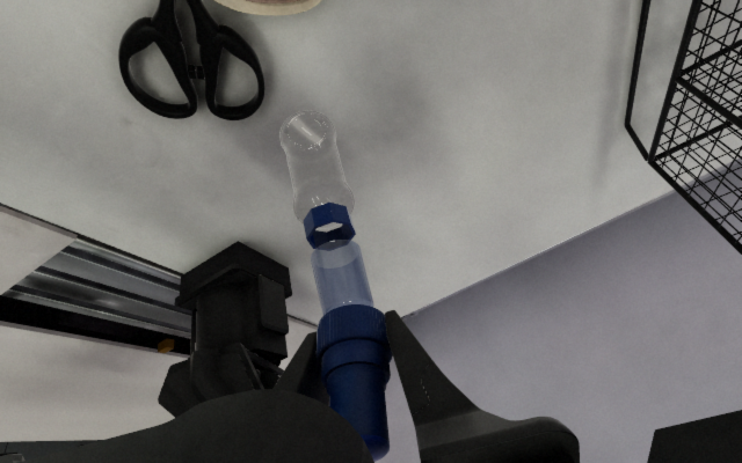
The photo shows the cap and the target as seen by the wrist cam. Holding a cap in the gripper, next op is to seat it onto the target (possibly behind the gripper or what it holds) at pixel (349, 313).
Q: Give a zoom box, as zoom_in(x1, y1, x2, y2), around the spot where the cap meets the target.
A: zoom_in(260, 230, 460, 430)
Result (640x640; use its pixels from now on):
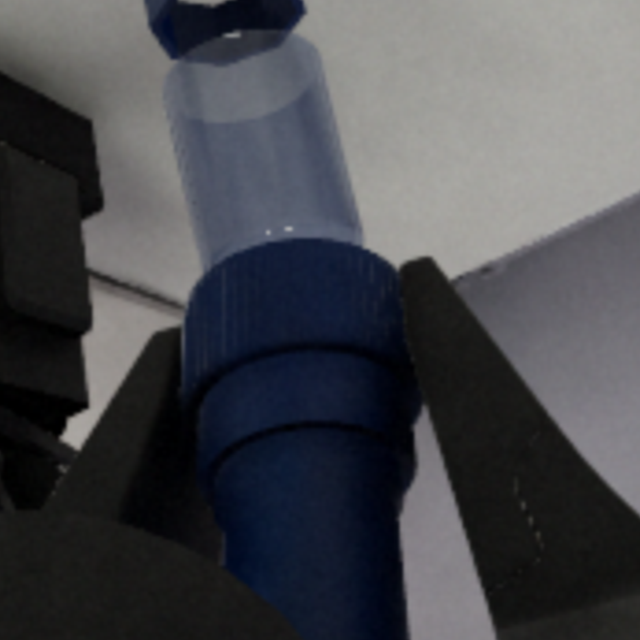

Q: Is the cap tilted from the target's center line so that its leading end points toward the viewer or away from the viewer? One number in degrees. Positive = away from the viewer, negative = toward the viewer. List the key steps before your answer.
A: If it were straight, the cap would be seen about 68° from end-on
It's seen about 53° from end-on
Its tail end leans 68 - 53 = 15° toward the viewer, so its leading end points away from the viewer
Answer: 15

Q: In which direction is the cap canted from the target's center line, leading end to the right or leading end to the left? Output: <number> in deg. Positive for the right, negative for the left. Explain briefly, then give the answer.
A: Leading end at (299, 311)
30 mm back along its center line: (312, 556)
If it were straight, that would be at (359, 573)
The difference has a component of 41.0 px to the left
At about 9.65 px/mm, that's 41.0 / 9.65 = 4.2 mm
Its tail end leans asin(4.2 / 30) = 8° that way, so its leading end points to the right
Answer: 8

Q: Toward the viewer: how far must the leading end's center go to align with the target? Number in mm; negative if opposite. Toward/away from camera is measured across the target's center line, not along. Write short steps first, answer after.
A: Leading end at (299, 311), target at (286, 265)
Gap along the axis ≈ 5.5 mm
Pushed straight on, it lands at (289, 270)
Its miss has a component of 5.5 px away from the viewer
Scale that way ≈ 3.38 px/mm
Offset = 5.5 / 3.38 = 1.6 mm
Answer: 1.6

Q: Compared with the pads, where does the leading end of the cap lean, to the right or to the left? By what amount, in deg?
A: right, 1 degree
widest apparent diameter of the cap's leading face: 228 px
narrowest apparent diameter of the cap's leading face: 141 px
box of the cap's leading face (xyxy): [184, 236, 411, 378]
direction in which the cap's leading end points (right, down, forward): [-0.08, -0.62, 0.78]
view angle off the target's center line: 66 degrees
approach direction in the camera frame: [-0.25, -0.77, 0.58]
